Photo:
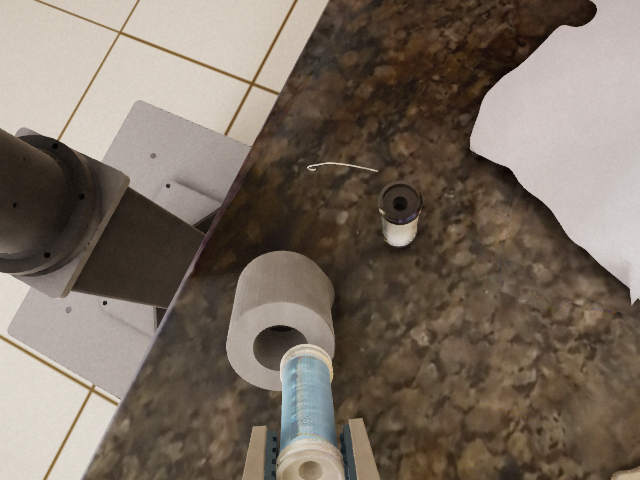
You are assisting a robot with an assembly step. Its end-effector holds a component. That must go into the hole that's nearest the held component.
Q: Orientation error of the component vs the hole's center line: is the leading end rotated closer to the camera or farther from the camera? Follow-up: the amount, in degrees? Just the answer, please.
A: farther, 7°
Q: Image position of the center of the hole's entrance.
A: (281, 348)
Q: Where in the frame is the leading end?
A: (306, 366)
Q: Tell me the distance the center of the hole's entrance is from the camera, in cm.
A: 21.7 cm
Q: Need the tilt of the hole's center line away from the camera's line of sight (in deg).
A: 36°
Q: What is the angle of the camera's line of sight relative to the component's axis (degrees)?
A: 31°
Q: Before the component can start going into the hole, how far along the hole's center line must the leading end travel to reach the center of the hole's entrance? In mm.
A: 12.2 mm
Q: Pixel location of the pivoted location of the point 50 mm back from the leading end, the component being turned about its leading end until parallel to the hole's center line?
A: (311, 469)
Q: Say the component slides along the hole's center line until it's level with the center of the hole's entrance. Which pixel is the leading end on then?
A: (305, 347)
